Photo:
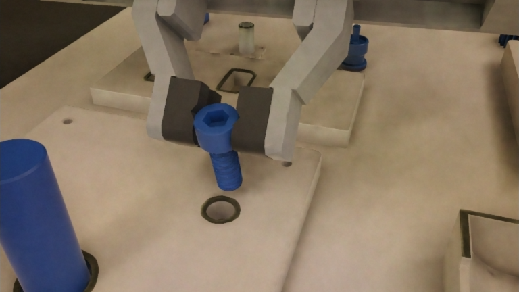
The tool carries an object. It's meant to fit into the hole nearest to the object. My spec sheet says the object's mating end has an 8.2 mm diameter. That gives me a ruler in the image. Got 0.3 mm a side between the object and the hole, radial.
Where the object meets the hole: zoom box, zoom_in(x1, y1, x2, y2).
zoom_in(100, 50, 280, 230)
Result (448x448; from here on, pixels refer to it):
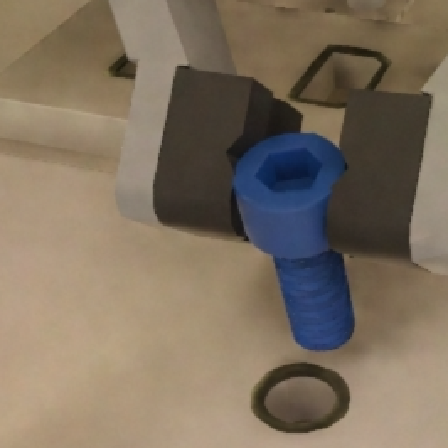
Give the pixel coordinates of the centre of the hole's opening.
(300, 397)
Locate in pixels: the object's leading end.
(324, 329)
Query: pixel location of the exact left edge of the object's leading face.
(292, 333)
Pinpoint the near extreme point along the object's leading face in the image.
(326, 354)
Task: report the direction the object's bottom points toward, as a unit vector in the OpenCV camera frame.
[0.09, 0.68, 0.72]
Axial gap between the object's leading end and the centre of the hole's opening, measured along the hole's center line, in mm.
4 mm
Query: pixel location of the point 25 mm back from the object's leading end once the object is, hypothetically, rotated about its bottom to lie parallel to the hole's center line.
(315, 164)
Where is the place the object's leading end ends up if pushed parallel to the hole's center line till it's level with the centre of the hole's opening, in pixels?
(325, 352)
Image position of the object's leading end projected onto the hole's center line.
(298, 373)
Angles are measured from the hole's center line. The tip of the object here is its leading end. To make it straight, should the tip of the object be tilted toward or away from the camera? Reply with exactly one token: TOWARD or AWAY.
TOWARD
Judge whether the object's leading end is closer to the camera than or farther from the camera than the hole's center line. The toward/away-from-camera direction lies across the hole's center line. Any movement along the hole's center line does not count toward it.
farther
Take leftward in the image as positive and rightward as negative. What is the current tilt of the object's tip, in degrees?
-6°
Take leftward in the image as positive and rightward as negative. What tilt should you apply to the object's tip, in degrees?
6°
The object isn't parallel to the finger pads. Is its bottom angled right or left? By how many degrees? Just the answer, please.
0°
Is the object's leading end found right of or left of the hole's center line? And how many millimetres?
right, 4 mm
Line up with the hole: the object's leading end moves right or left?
left
